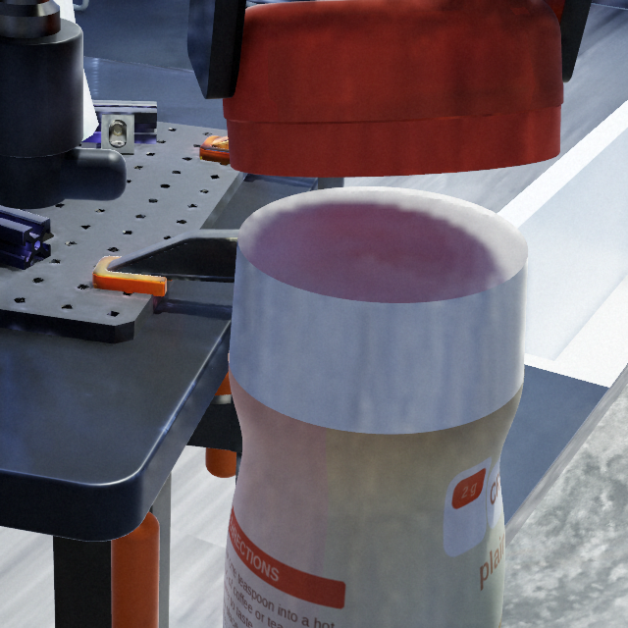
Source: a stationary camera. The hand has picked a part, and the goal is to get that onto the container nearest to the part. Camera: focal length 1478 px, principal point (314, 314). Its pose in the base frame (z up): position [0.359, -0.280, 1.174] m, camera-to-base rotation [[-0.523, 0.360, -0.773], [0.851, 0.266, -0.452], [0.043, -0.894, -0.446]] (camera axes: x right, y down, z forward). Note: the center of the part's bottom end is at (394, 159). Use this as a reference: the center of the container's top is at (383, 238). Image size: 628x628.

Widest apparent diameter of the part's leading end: 329 px
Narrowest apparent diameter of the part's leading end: 31 px
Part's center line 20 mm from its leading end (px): (391, 67)
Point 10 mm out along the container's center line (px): (385, 197)
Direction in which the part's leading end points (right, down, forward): [0.04, 0.98, 0.19]
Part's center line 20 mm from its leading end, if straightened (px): (400, 71)
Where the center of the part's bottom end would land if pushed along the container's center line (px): (388, 239)

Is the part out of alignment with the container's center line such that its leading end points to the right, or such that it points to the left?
Right

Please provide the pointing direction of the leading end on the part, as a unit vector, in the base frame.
[0.18, 0.21, -0.96]

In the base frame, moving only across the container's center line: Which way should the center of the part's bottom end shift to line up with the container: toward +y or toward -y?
-y

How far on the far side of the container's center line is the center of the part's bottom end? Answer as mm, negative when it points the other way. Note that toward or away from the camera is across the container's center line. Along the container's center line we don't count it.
-0.5

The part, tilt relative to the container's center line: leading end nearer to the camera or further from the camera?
Nearer

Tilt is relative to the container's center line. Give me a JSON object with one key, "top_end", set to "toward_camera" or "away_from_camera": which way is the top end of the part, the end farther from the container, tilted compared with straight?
{"top_end": "away_from_camera"}

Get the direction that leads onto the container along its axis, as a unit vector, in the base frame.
[0.00, 0.00, -1.00]
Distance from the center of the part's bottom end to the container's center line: 1.3 mm
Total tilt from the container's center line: 16.2°
